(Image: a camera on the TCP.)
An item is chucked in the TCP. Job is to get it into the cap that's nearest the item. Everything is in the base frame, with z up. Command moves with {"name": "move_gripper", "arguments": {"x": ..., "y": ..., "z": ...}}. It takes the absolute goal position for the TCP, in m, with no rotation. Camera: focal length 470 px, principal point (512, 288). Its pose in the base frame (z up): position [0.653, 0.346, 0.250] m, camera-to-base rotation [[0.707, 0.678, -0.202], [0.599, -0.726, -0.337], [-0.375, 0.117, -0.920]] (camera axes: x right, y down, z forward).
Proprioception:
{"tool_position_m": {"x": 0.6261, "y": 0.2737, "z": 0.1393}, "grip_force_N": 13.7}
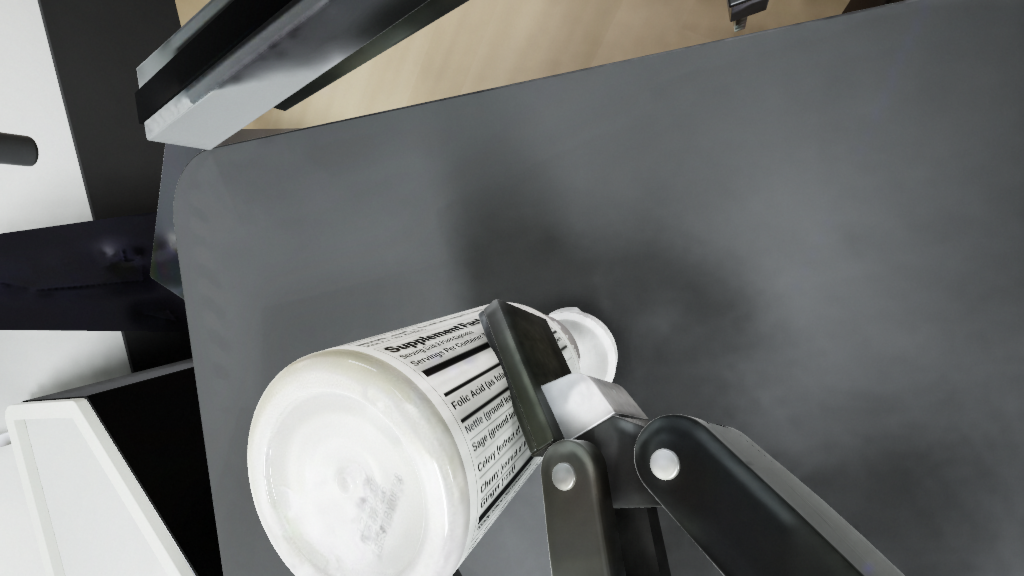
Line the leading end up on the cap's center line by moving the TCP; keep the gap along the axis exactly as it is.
{"name": "move_gripper", "arguments": {"x": 0.6347, "y": 0.2722, "z": 0.1393}}
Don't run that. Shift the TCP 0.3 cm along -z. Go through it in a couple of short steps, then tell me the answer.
Now at {"x": 0.6261, "y": 0.2737, "z": 0.1393}
Move by {"x": 0.0000, "y": 0.0000, "z": -0.0030}
x: 0.6261 + 0.0000 = 0.6261
y: 0.2737 + 0.0000 = 0.2737
z: 0.1393 - 0.0030 = 0.1363
So: {"name": "move_gripper", "arguments": {"x": 0.6261, "y": 0.2737, "z": 0.1363}}
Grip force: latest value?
13.7 N
